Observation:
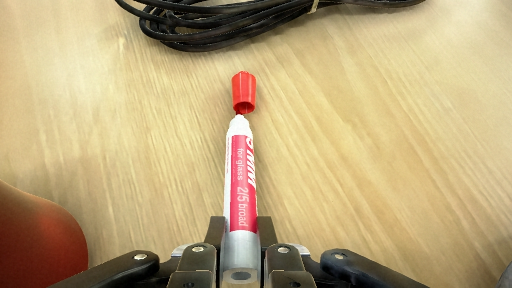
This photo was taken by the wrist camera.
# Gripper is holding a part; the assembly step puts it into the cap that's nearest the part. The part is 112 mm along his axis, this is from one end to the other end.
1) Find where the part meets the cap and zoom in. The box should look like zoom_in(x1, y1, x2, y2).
zoom_in(190, 90, 290, 190)
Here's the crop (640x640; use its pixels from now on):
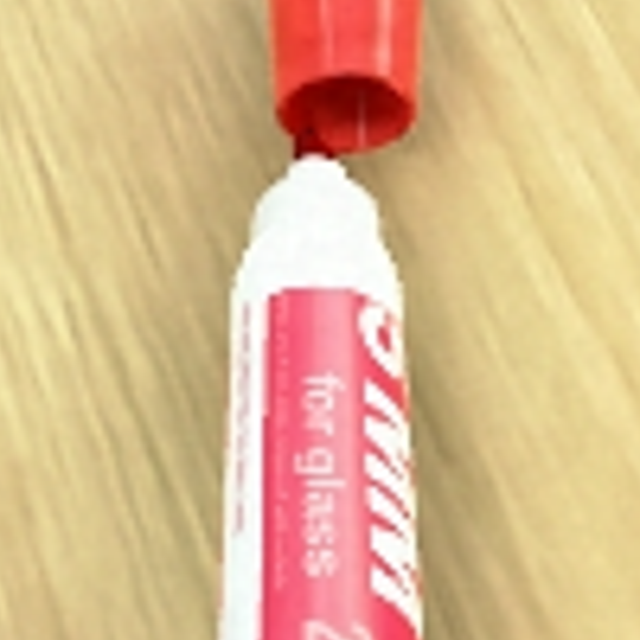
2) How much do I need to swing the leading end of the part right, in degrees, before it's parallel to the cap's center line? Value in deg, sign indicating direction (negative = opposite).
0.3
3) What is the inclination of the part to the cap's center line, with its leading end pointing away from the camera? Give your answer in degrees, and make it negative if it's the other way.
15.6
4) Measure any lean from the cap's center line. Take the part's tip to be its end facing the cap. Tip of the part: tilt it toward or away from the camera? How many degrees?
Toward, 15.6°
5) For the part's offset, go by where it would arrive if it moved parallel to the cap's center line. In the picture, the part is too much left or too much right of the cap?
Too much left
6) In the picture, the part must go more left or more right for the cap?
More right
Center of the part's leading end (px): [308, 136]
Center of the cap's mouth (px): [346, 114]
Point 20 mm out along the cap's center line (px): [348, 277]
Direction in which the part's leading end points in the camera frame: [-0.04, -0.71, 0.70]
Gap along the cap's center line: 1.7 mm
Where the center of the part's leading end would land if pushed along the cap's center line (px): [308, 123]
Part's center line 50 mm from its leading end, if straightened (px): [310, 574]
